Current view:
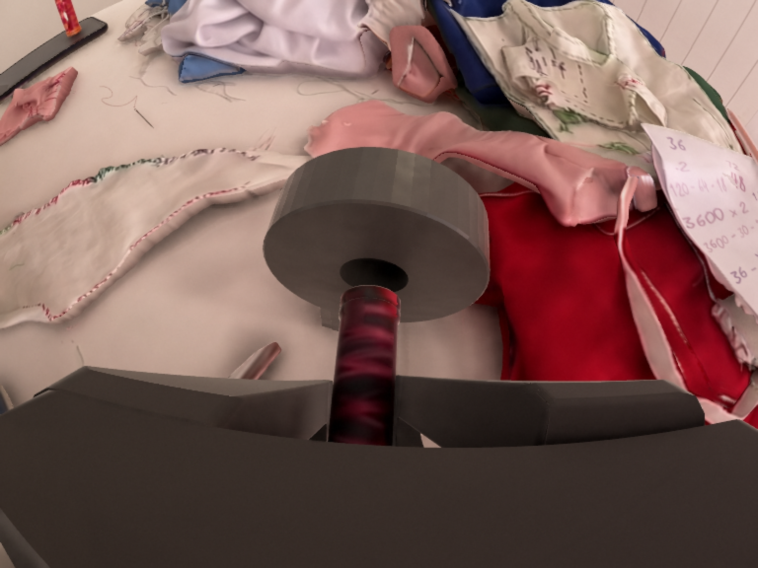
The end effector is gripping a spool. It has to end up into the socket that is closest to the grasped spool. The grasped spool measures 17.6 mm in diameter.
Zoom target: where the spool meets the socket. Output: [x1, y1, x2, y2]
[250, 240, 520, 510]
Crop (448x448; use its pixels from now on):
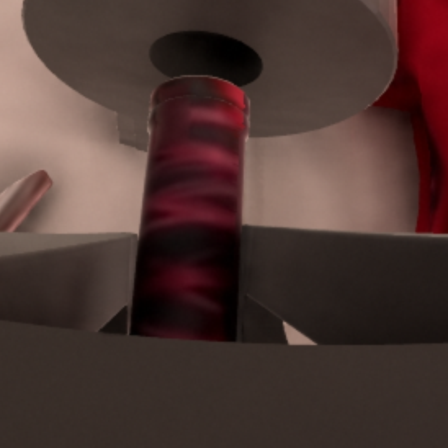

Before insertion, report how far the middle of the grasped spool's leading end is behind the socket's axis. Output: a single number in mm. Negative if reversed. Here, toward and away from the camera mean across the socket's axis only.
+2

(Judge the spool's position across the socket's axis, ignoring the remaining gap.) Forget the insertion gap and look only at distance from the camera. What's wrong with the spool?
Too far from the camera.

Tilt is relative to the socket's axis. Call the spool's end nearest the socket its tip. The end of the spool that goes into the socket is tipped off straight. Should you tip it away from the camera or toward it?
toward

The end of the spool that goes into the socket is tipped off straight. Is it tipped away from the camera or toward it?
away

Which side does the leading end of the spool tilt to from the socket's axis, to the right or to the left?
left

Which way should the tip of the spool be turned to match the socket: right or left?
Right

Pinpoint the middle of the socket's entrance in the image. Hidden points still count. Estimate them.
(205, 62)

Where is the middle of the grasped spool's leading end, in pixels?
(200, 97)

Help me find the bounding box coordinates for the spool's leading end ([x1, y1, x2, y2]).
[151, 71, 249, 119]

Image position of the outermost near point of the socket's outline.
(210, 31)

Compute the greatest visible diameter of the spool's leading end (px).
99 px

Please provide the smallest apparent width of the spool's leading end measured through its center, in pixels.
47 px

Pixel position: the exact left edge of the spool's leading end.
(151, 92)

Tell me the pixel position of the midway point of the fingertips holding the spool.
(186, 268)

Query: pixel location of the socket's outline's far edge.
(201, 87)

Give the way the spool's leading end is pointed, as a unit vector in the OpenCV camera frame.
[0.06, -0.86, 0.51]

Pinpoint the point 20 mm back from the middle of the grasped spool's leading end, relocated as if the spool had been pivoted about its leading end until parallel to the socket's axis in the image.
(184, 204)

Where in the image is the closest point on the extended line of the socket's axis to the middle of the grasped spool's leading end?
(200, 93)

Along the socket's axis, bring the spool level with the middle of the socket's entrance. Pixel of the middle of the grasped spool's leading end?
(205, 66)
